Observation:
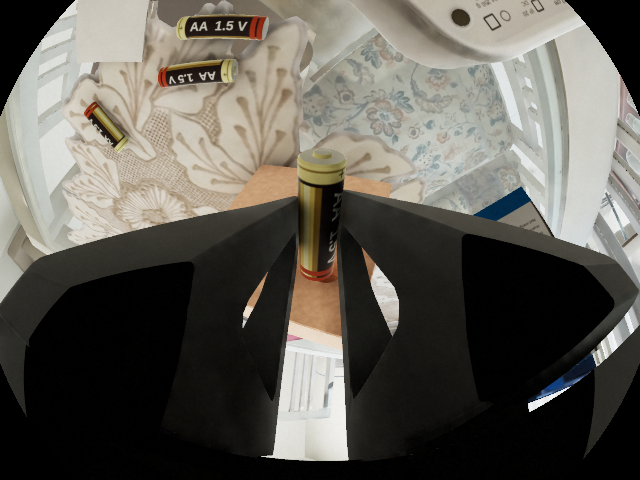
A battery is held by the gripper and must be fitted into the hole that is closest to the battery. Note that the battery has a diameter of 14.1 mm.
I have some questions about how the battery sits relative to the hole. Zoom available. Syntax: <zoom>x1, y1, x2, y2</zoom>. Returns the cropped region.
<zoom>230, 140, 440, 350</zoom>
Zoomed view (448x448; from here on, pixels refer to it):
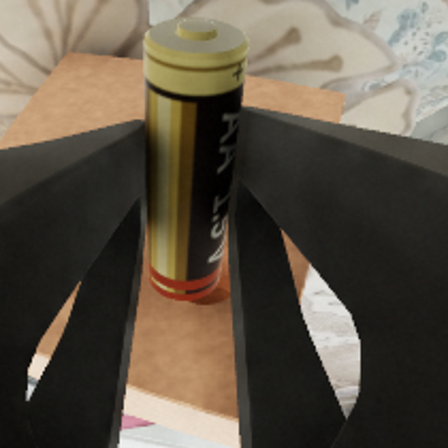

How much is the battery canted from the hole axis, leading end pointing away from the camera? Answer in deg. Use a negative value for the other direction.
-11

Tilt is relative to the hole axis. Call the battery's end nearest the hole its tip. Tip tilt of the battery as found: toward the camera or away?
As found, the tip is tilted 11° toward the camera.

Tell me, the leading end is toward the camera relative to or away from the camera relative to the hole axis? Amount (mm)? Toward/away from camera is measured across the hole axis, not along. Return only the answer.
6.3 mm toward

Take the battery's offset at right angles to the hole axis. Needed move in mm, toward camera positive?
-6.3 mm

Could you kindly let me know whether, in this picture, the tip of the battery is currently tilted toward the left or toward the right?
The tip is tilted toward the left.

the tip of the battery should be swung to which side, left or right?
right
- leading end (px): (183, 274)
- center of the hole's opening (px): (205, 272)
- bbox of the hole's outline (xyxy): [169, 241, 242, 304]
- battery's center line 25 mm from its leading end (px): (189, 172)
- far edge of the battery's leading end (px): (179, 248)
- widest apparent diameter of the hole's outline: 73 px
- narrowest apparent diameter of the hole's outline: 63 px
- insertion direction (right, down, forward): [0.08, 0.59, 0.81]
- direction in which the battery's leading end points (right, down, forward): [-0.05, 0.74, 0.67]
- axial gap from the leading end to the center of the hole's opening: 11.4 mm
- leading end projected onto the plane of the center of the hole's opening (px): (188, 300)
